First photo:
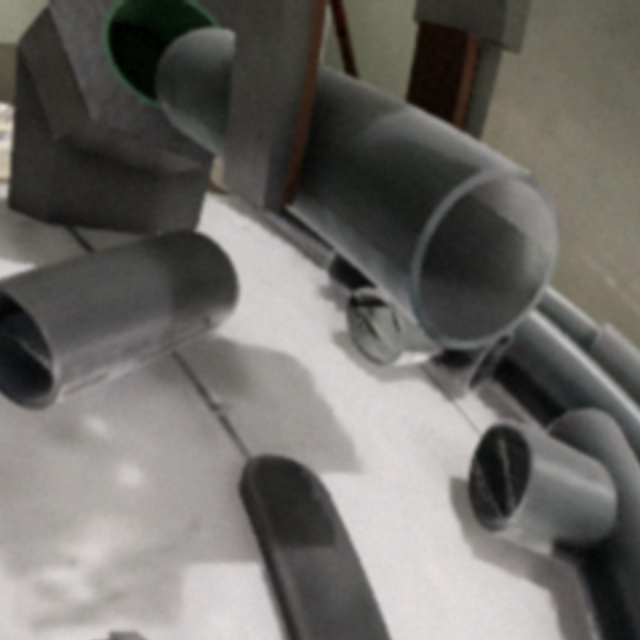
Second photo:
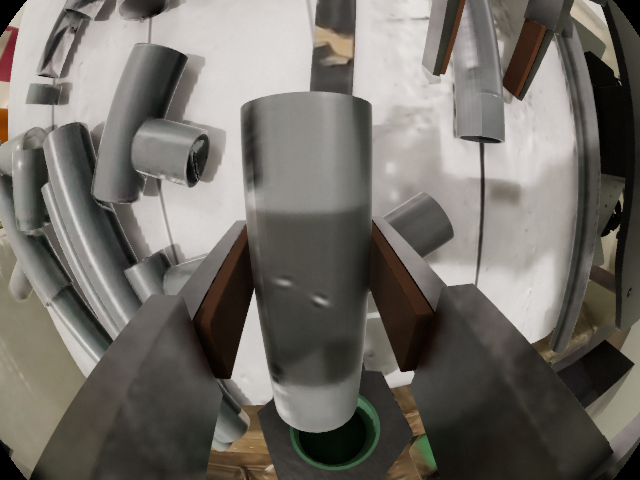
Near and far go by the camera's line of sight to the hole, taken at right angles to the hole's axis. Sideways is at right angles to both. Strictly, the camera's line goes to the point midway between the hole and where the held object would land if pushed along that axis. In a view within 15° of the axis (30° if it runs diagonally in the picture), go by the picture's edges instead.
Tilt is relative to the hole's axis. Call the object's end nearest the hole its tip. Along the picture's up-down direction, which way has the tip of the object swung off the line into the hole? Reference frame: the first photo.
Upward
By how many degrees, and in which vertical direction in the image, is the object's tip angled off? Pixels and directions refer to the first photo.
20° up
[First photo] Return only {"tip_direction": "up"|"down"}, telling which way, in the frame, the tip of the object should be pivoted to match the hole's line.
{"tip_direction": "down"}
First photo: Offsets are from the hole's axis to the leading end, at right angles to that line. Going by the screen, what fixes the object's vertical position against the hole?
Bring it higher
